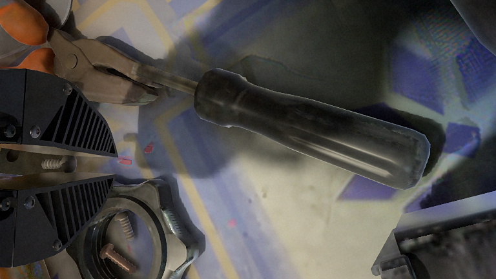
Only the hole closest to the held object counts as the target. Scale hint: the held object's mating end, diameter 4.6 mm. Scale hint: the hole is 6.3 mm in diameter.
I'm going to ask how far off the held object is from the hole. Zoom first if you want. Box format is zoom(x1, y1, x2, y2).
zoom(0, 120, 120, 240)
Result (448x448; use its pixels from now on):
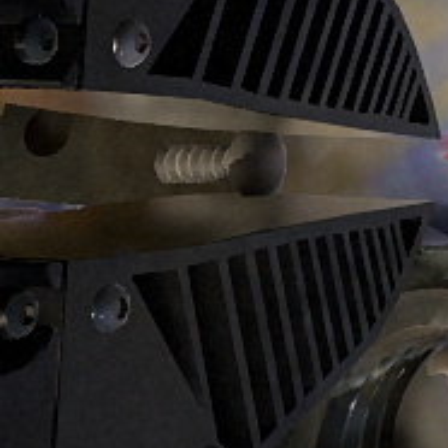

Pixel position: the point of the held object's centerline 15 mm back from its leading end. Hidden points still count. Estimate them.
[264, 162]

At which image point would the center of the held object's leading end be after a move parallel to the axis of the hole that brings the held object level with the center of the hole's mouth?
[42, 129]

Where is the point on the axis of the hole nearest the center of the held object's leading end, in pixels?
[160, 167]

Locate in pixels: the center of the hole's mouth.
[47, 132]

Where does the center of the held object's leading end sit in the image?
[154, 164]

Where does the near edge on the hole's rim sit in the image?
[26, 125]

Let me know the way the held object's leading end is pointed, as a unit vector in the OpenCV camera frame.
[-0.97, 0.03, 0.26]

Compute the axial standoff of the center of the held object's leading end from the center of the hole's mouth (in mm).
19.2 mm

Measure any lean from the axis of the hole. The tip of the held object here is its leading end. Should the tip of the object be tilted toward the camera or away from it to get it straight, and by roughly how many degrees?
Away from the camera, 3.6°

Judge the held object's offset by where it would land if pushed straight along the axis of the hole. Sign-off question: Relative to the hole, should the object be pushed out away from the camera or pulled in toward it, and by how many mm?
Out away from the camera, 0.9 mm

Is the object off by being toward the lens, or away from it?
Toward the lens, 0.9 mm.
